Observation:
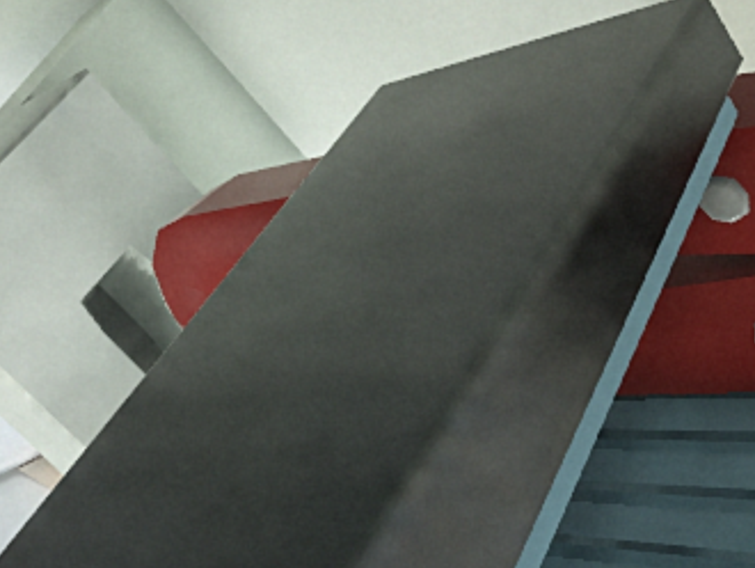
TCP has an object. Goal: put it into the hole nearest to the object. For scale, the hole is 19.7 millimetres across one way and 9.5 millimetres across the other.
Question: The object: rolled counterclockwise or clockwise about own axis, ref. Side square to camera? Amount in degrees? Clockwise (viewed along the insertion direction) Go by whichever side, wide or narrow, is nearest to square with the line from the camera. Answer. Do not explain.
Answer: counterclockwise, 28°
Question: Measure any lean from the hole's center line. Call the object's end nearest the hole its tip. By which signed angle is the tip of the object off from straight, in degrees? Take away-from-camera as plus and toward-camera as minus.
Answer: -11°
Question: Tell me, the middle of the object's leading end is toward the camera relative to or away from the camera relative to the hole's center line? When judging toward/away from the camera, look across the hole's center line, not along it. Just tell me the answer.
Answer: toward
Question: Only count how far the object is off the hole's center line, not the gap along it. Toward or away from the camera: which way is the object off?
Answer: Toward the camera
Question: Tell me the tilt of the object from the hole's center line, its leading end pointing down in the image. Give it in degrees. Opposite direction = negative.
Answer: +2
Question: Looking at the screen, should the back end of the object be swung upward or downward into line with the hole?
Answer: downward
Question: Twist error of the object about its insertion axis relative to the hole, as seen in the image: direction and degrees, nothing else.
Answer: clockwise 13°
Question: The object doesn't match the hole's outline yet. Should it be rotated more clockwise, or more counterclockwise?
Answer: It should be rotated more counterclockwise.
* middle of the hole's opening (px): [167, 336]
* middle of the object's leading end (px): [195, 288]
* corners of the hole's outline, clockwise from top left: [133, 241], [252, 364], [200, 429], [76, 305]
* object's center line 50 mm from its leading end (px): [646, 244]
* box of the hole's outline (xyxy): [76, 241, 252, 429]
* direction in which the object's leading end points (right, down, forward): [-0.60, 0.07, 0.80]
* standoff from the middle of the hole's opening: 1.18 cm
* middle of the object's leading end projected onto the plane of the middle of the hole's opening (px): [150, 291]
